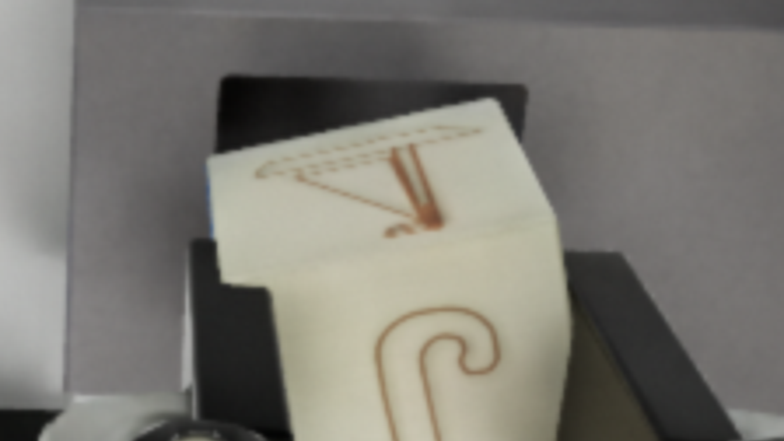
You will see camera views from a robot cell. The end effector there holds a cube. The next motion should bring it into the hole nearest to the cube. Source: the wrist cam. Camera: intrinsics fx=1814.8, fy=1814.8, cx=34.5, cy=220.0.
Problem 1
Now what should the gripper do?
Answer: Roll the cube 15 degrees clockwise, as seen from its tail end. Then push it straight in.
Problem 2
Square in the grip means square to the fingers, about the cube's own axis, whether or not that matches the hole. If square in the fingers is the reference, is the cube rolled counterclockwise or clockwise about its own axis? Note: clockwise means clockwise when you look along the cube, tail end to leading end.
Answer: counterclockwise
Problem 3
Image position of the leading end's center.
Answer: (372, 252)
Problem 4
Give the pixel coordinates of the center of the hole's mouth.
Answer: (360, 218)
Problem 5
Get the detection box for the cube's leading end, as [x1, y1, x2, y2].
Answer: [202, 93, 534, 398]
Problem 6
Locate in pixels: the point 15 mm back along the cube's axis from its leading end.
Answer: (390, 319)
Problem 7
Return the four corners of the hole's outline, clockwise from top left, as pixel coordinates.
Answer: (219, 74), (529, 84), (492, 354), (202, 344)
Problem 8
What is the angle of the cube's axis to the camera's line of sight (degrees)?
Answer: 27
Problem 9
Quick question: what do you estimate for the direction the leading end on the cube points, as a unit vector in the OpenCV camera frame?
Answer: [0.05, -0.42, 0.91]
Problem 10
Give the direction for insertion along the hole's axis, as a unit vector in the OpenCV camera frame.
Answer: [0.04, -0.40, 0.91]
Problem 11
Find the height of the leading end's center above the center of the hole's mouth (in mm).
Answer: 8
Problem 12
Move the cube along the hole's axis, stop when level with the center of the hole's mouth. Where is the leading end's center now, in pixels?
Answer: (362, 221)
